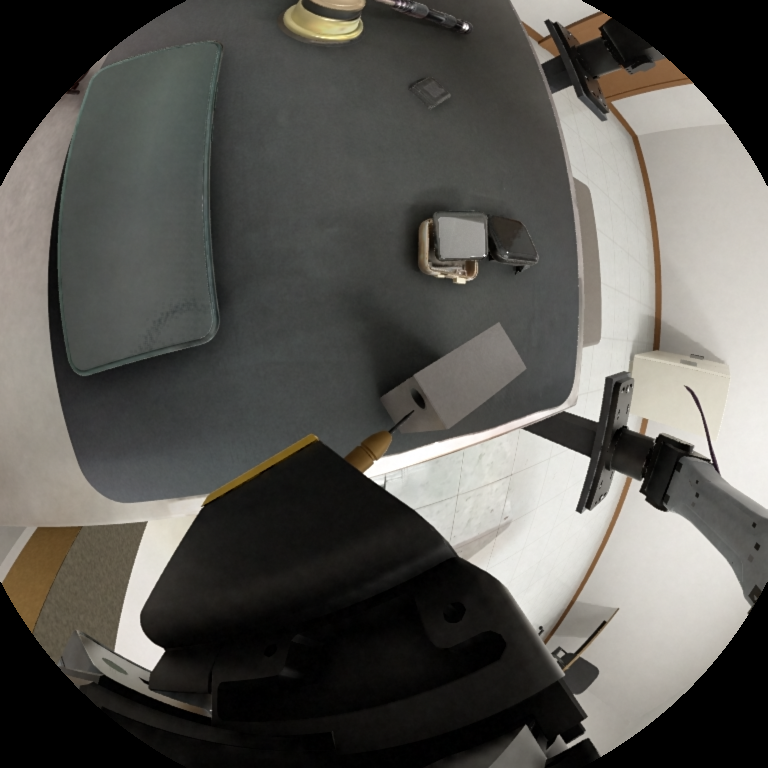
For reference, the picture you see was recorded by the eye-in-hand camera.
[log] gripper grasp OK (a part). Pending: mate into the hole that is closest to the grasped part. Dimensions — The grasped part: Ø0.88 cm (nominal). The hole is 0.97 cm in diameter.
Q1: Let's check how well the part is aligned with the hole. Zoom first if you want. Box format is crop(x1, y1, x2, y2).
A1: crop(320, 360, 440, 480)
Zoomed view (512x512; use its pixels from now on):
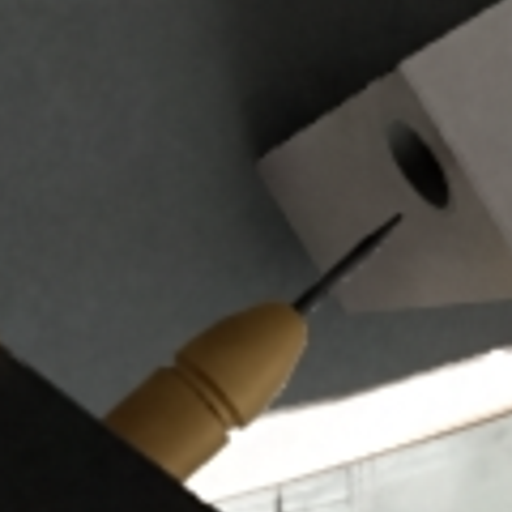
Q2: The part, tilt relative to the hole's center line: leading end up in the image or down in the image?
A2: up
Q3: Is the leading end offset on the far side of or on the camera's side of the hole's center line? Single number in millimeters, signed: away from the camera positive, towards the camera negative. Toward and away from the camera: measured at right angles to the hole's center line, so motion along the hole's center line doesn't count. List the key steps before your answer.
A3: Leading end at (401, 215), hole at (417, 163)
Gap along the axis ≈ 4.9 mm
Pushed straight in, it lands at (443, 187)
Its miss has a component of 9.8 px towards the camera
Scale that way ≈ 3.87 px/mm
Offset = 9.8 / 3.87 = 2.5 mm
=> -2.5
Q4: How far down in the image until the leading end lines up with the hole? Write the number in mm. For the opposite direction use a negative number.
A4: -3.1
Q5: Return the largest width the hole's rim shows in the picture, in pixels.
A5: 105
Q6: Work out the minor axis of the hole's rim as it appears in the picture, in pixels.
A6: 37
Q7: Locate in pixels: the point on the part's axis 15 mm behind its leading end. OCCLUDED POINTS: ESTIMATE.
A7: (282, 325)
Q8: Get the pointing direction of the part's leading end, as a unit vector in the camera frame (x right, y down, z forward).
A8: [0.71, -0.59, 0.38]
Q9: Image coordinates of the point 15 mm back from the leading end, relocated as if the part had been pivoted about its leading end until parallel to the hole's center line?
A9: (262, 305)
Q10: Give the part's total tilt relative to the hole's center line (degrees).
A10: 10
